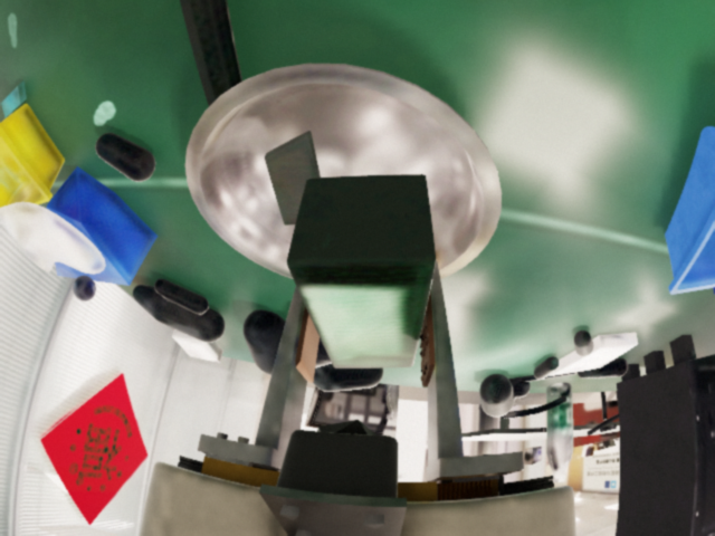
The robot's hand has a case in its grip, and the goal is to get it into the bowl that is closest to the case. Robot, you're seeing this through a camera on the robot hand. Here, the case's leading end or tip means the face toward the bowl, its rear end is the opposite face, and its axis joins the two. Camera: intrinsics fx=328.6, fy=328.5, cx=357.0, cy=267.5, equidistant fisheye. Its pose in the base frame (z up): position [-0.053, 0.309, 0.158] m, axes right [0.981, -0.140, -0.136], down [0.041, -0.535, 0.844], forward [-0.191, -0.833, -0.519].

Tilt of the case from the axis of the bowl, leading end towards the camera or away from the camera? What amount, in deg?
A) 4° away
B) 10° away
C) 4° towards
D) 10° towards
A

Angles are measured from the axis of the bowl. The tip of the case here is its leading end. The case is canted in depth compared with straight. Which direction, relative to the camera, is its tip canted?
Away from the camera

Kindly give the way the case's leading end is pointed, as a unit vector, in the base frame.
[-0.08, -0.05, -1.00]

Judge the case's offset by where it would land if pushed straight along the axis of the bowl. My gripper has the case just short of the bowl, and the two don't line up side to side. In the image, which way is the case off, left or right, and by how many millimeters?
Right, 23.0 mm

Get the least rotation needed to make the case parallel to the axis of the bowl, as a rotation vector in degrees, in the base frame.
[3, -5, 0]

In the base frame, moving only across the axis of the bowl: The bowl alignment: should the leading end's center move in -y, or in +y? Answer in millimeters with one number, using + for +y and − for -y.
-10.9

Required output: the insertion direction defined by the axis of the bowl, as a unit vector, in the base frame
[0.00, 0.00, -1.00]

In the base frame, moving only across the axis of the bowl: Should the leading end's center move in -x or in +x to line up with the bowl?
-x

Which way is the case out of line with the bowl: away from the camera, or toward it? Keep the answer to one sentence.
It is out of line toward the camera.

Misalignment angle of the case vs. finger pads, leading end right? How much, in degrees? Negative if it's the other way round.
0

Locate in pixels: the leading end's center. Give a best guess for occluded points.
(372, 256)

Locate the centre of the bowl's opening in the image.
(335, 217)

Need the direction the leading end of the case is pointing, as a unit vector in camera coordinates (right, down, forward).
[0.06, -0.82, 0.57]

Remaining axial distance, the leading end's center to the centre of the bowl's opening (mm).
34.3 mm

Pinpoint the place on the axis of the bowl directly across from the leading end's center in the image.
(324, 265)

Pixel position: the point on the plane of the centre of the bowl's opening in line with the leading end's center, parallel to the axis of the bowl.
(378, 204)

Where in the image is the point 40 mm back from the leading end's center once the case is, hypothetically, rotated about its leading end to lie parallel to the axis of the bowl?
(361, 332)
